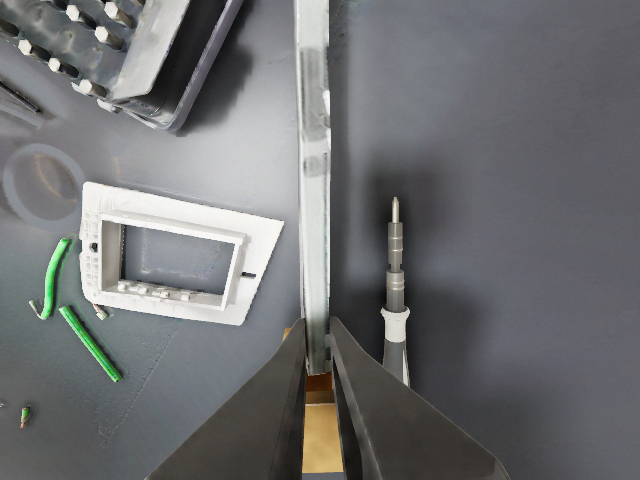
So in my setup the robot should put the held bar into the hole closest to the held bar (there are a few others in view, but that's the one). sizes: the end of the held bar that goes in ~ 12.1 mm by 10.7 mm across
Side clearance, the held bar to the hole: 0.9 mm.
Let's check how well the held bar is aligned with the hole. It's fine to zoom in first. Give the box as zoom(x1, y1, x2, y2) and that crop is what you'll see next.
zoom(250, 260, 400, 410)
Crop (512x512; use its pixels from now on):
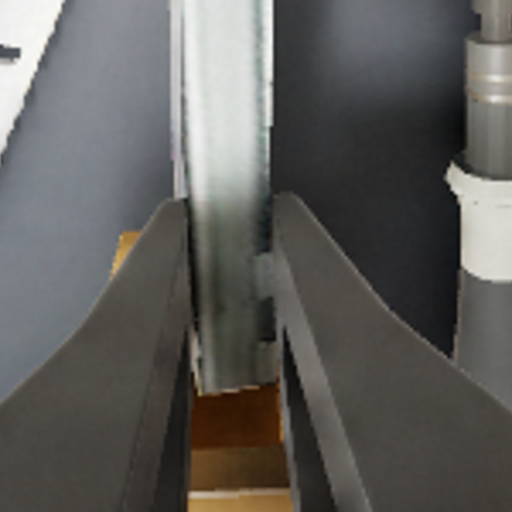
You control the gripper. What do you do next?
Turn the held bar 12 degrees clockwise, as seen from its tail end. Move the held bar 4 mm closer to the camera. Then push it straight in.
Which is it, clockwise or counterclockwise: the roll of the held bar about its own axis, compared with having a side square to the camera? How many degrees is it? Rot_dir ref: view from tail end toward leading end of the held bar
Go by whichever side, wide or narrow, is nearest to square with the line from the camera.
counterclockwise, 10 degrees
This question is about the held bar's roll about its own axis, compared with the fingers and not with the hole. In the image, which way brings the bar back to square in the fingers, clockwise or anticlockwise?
clockwise
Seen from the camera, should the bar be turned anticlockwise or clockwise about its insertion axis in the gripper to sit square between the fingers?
Clockwise
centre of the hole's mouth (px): [231, 407]
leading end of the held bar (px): [229, 364]
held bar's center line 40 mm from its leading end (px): [221, 77]
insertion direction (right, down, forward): [0.04, 0.98, 0.21]
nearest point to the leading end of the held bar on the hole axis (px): [230, 387]
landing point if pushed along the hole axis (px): [230, 383]
